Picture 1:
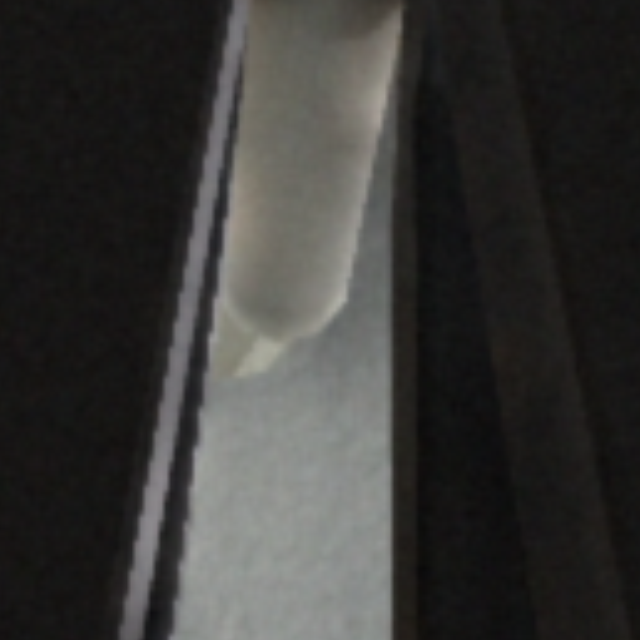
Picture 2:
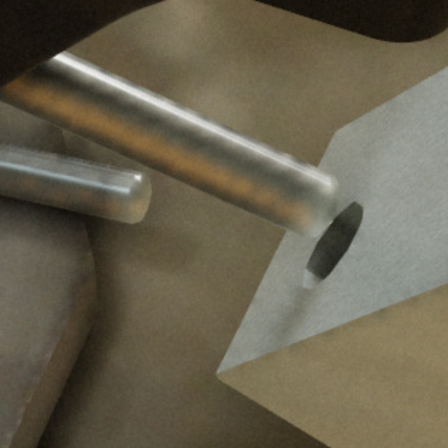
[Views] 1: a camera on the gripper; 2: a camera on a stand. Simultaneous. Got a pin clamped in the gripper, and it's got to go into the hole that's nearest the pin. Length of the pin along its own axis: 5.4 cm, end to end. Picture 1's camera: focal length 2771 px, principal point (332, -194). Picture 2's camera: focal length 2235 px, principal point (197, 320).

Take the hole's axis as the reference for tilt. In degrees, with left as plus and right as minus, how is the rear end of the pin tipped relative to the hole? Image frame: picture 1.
+10°

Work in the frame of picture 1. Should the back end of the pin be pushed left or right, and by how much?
Right, 10°

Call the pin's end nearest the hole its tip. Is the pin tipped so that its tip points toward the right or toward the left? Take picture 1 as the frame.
Its tip points toward the right.

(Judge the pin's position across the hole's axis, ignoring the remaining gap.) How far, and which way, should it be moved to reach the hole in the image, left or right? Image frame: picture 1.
3 mm left

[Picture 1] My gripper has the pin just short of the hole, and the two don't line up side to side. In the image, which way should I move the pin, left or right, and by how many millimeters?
Left, 3 mm

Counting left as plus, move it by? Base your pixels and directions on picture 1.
3 mm
